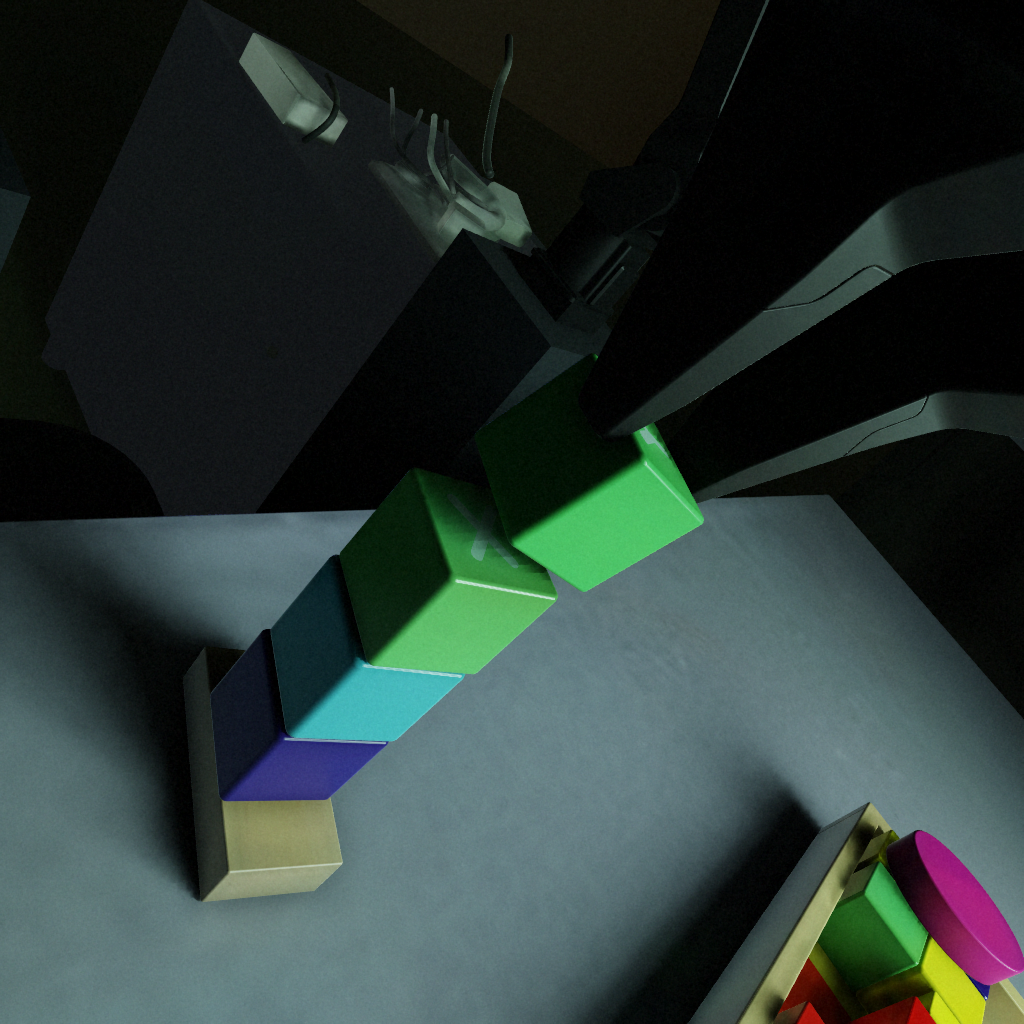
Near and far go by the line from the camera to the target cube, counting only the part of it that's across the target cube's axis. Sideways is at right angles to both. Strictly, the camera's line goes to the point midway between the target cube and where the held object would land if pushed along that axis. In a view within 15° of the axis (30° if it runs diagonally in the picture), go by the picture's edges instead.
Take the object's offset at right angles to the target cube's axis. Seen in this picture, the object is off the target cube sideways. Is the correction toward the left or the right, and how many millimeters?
Toward the left, 3.5 mm
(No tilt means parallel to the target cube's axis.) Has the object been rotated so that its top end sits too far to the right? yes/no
yes
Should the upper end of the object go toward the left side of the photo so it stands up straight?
Yes
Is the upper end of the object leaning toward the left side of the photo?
No
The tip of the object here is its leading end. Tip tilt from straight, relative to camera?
10° toward the camera.
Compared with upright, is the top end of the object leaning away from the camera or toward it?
away
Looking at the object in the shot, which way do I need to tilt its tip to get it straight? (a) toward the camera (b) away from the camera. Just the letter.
b
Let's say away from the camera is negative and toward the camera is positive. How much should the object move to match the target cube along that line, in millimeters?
+6.0 mm
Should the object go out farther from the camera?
No
